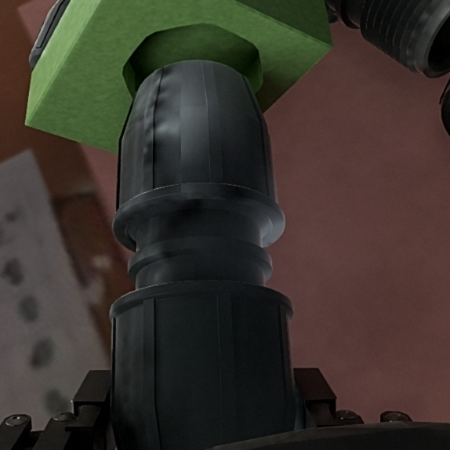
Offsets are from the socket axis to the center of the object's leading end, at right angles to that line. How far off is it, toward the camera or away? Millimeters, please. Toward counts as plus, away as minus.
-4 mm
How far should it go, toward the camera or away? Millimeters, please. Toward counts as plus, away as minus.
+4 mm
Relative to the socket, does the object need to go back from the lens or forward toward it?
Forward toward the lens, 4 mm.
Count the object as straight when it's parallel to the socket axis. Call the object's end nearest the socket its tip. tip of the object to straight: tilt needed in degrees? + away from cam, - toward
+5°
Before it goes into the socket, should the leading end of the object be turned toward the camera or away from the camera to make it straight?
away
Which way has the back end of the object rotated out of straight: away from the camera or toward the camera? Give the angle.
Away from the camera, 5°
